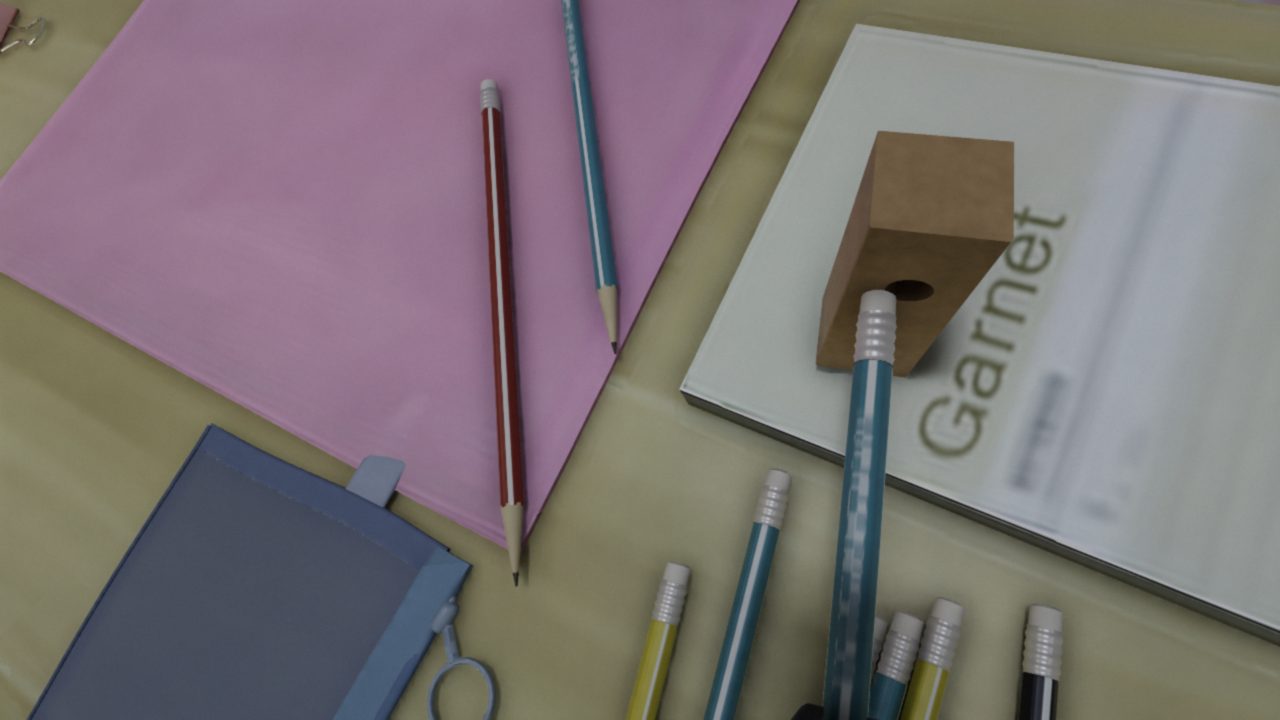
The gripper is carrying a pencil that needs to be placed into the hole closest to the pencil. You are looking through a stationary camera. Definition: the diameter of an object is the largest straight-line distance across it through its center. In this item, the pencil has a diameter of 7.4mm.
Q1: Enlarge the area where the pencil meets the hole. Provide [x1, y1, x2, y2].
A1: [790, 250, 990, 450]
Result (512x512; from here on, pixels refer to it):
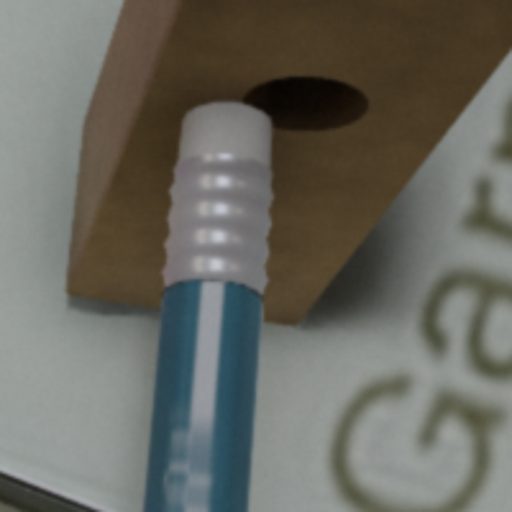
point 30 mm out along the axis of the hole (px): [280, 484]
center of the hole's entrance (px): [304, 104]
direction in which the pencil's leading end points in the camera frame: [0.19, -0.93, 0.33]
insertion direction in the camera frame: [0.19, -0.93, 0.33]
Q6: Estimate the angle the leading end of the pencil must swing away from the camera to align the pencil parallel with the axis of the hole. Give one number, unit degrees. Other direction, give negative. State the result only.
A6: 0
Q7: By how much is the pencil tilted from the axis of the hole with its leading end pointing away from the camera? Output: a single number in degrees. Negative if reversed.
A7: 0
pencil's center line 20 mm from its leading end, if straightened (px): [208, 357]
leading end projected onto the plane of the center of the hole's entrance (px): [228, 110]
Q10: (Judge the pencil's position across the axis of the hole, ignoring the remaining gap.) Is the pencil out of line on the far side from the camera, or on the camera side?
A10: On the far side from the camera, 1 mm.
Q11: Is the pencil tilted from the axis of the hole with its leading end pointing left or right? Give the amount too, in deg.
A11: 0 deg
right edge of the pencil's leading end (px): [273, 117]
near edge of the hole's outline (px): [307, 76]
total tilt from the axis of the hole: 0 deg
